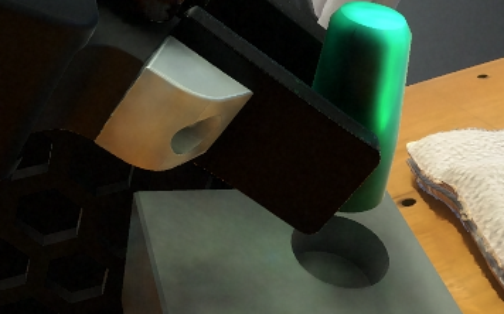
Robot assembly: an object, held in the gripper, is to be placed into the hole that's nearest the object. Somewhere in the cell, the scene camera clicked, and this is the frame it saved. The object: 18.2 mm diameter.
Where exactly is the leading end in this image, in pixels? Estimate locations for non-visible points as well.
[340, 183]
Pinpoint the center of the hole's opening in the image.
[341, 249]
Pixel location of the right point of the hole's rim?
[389, 267]
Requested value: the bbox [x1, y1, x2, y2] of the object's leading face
[294, 157, 384, 212]
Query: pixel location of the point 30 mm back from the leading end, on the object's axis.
[371, 41]
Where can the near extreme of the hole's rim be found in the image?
[329, 284]
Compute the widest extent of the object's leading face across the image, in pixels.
91 px
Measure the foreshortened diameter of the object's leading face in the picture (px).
52 px
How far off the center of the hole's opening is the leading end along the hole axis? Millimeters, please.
17.3 mm
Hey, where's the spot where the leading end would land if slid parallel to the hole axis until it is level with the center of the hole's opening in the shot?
[318, 247]
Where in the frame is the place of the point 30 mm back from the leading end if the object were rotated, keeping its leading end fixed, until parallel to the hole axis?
[389, 47]
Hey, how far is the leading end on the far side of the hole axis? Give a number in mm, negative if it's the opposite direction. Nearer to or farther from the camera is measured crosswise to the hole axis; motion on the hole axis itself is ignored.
-1.7
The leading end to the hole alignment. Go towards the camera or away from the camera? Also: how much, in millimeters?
away, 1.7 mm
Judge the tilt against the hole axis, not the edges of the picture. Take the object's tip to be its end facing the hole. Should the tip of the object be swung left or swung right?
It should be swung left.
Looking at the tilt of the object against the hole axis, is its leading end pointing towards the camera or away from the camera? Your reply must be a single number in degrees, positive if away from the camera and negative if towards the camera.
0
